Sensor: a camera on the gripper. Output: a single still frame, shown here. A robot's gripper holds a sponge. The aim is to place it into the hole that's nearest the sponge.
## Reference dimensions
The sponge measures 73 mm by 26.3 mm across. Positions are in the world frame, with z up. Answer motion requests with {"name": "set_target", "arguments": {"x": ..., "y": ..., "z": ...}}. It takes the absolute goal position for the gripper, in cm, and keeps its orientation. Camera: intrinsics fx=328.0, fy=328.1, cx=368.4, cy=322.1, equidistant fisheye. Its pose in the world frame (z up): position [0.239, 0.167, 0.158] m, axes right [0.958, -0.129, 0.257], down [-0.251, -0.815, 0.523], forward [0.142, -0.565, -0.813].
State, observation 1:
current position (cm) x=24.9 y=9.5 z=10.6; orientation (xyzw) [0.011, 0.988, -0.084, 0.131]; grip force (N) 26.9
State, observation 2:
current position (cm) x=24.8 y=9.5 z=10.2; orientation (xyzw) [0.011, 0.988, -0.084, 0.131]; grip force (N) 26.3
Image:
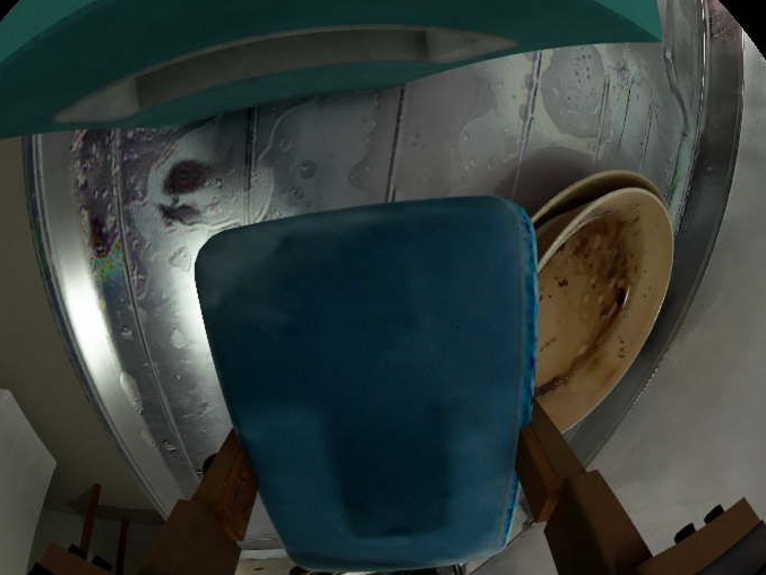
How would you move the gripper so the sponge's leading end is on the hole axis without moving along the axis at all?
{"name": "set_target", "arguments": {"x": 23.8, "y": 9.5, "z": 9.9}}
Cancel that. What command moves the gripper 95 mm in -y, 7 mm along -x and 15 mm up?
{"name": "set_target", "arguments": {"x": 24.1, "y": 0.0, "z": 11.7}}
